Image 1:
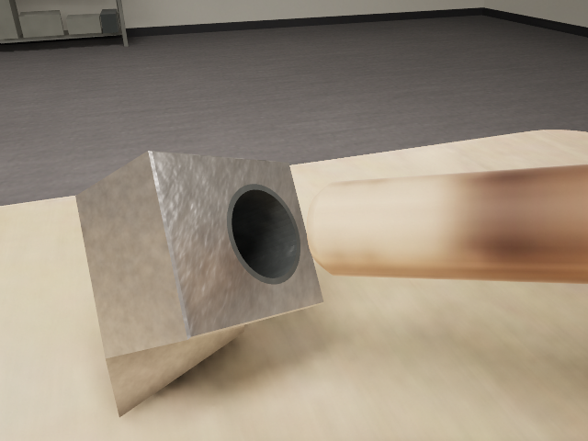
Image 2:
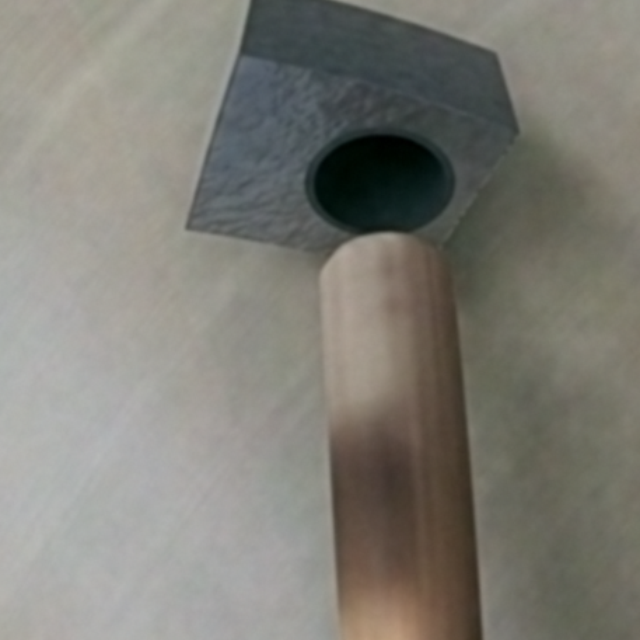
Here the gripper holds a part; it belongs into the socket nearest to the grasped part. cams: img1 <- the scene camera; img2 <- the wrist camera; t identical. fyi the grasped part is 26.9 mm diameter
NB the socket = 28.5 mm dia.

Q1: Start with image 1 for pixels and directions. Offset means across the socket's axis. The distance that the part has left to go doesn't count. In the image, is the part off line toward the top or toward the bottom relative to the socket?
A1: Toward the bottom
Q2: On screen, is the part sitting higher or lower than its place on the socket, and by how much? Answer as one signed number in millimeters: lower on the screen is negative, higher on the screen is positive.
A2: -4.8 mm
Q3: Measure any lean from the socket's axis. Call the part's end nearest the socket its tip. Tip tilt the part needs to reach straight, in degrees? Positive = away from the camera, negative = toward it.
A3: +6°
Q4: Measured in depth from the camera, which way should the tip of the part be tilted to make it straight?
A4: Away from the camera
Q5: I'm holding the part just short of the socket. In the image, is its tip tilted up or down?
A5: Up
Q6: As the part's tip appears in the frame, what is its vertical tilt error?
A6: Tip tilted up
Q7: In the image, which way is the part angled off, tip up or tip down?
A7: Tip up
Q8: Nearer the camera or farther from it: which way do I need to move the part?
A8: Nearer the camera.
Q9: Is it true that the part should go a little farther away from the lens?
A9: No
